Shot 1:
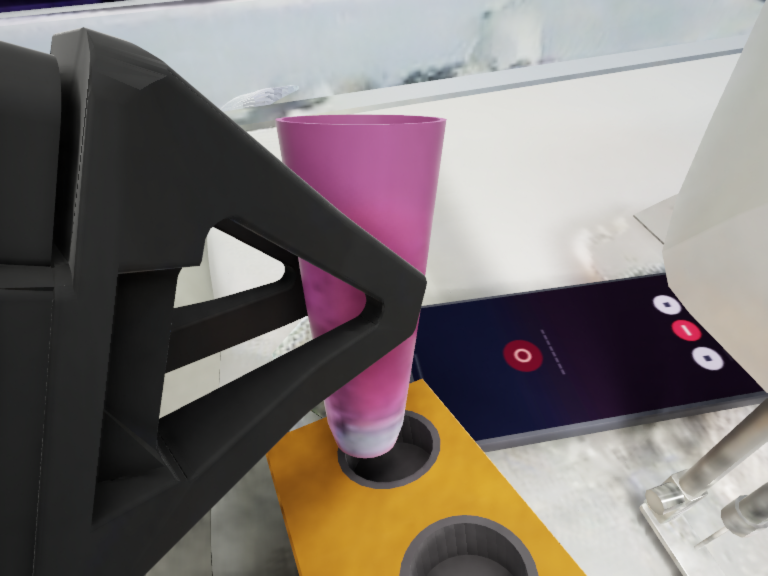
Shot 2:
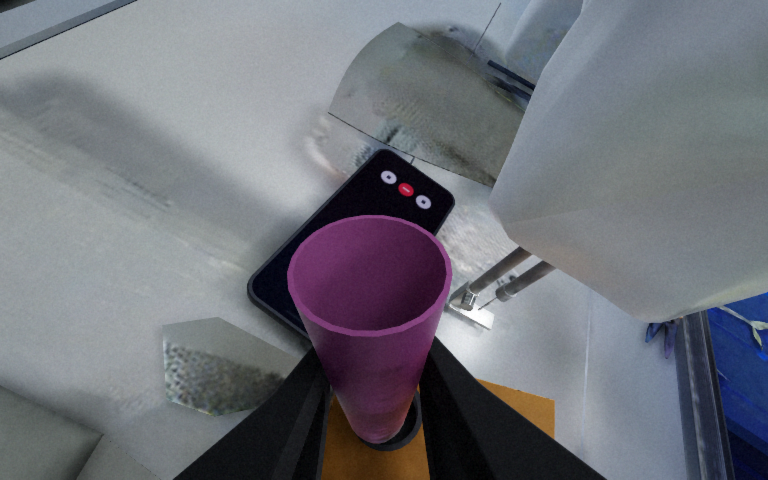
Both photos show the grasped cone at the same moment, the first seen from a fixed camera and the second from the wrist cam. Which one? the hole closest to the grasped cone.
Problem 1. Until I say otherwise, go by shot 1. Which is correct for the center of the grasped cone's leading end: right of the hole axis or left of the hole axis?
Left
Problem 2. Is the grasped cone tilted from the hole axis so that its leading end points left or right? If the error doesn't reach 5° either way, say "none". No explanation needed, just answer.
Left
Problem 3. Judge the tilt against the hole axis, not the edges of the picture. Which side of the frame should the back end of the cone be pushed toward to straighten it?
Left
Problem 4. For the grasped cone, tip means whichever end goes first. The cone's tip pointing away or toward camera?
toward
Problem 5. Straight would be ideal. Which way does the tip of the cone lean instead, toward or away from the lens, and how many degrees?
Toward the lens, 4°
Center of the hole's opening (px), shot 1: (388, 445)
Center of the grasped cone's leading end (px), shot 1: (366, 437)
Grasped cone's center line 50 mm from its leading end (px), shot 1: (364, 270)
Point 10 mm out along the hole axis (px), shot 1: (383, 419)
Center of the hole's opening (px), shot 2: (386, 408)
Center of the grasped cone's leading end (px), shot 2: (377, 419)
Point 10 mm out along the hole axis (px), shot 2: (385, 402)
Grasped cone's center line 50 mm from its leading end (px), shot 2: (374, 349)
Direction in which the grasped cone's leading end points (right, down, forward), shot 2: [0.00, 0.74, 0.68]
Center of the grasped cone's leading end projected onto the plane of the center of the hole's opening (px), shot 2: (377, 421)
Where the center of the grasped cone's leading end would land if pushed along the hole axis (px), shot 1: (368, 448)
